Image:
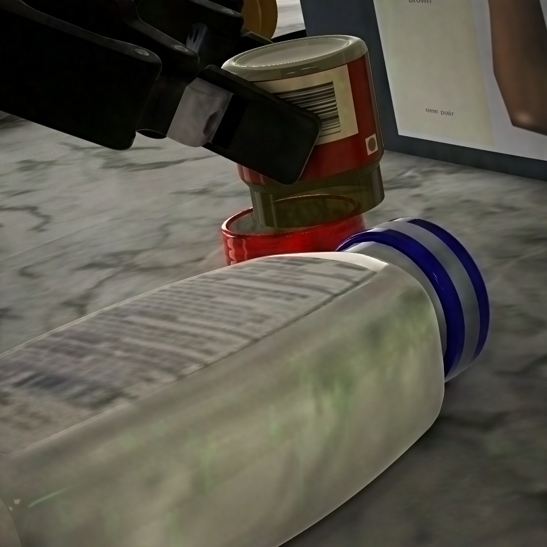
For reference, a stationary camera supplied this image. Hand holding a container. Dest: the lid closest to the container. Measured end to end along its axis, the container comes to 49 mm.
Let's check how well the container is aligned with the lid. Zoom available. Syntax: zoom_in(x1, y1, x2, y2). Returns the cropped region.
zoom_in(170, 0, 460, 290)
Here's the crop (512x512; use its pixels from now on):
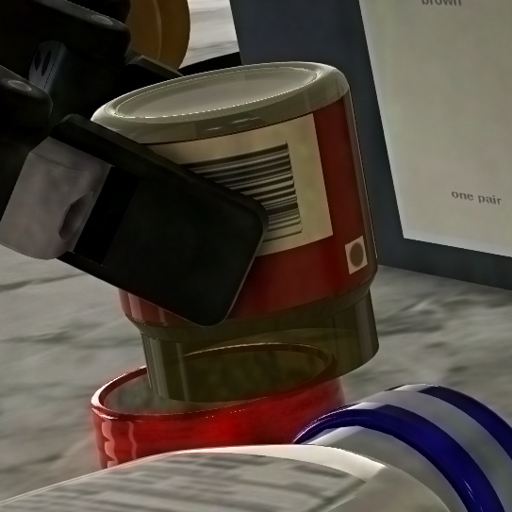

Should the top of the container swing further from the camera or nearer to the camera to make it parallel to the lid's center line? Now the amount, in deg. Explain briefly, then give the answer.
If it were straight, the container would be seen about 76° from end-on
It's seen about 75° from end-on
Its top leans 76 - 75 = 1° nearer to the camera, so its lower end points further from the camera
Answer: further, 1°

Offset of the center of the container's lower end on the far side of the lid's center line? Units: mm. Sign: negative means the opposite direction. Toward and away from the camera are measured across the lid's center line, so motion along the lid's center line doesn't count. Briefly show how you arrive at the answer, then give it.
Lower end at (264, 364), lid at (213, 378)
Gap along the axis ≈ 1.0 mm
Pushed straight in, it lands at (265, 370)
Its miss has a component of 1.1 px nearer to the camera
Scale that way ≈ 1.44 px/mm
Offset = 1.1 / 1.44 = 0.8 mm
Answer: -0.8

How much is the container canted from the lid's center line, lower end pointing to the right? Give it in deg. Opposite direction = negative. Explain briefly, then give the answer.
Lower end at (264, 364)
30 mm back along its center line: (233, 196)
If it were straight, that would be at (234, 195)
The difference has a component of 1.6 px to the left
At about 5.9 px/mm, that's 1.6 / 5.9 = 0.3 mm
Its top leans asin(0.3 / 30) = 1° that way, so its lower end points to the right
Answer: 1
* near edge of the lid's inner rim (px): (217, 408)
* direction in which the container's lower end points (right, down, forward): [0.18, 0.94, 0.30]
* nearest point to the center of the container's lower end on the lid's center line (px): (212, 372)
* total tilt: 1°
